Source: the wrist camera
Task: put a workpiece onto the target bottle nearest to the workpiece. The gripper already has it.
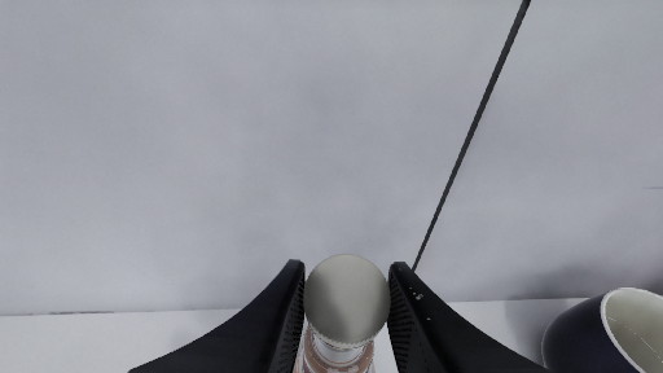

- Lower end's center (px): [345, 304]
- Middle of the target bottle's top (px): [341, 323]
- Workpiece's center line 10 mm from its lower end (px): [346, 298]
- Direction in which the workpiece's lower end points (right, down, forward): [0.00, 0.55, 0.84]
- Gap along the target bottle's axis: 28 mm
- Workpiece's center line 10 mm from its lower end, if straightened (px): [347, 292]
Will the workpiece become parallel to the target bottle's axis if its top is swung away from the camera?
Yes
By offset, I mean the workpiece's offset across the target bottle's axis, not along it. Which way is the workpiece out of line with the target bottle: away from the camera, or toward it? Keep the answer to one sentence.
It is out of line toward the camera.
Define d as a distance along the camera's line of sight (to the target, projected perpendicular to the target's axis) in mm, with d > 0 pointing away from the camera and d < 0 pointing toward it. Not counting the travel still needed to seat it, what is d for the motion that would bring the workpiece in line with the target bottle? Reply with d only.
4
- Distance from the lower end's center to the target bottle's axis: 4 mm
